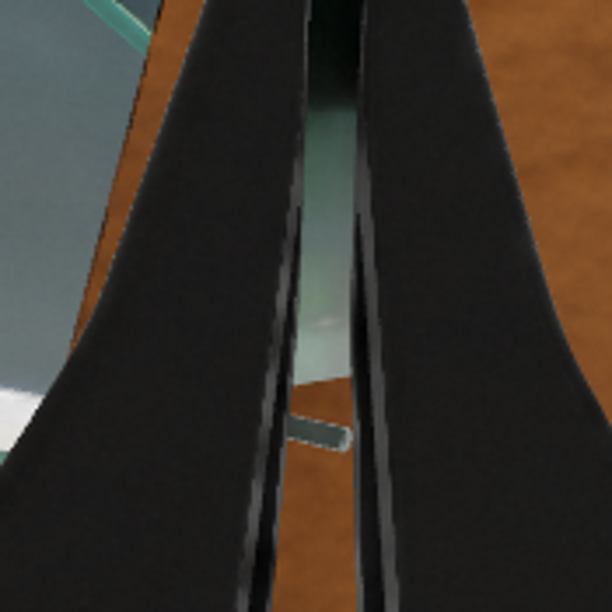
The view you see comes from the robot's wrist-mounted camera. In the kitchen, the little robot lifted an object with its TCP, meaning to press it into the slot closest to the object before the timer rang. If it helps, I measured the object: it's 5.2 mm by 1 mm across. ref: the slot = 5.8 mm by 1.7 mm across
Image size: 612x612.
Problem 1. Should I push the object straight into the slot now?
No. Tilt the object's tail end 6° to the right and 7° toward the viewer, pivoting on its leading end. Twist it 23° clockwise, as seen from its tail end. Then guide it straight in.
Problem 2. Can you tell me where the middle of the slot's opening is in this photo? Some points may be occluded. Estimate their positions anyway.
(308,431)
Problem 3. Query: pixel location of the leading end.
(324,373)
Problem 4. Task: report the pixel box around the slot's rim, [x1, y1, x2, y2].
[267, 411, 348, 450]
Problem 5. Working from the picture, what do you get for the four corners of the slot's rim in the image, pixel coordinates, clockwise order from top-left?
(272,411), (348,429), (344,450), (267,432)
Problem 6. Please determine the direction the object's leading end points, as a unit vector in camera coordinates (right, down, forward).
[-0.01, 0.47, 0.88]
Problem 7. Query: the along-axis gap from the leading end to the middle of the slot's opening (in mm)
16 mm
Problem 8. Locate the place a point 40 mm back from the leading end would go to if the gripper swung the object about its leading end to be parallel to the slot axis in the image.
(385,176)
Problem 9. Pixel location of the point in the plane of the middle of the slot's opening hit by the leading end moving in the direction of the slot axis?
(306,432)
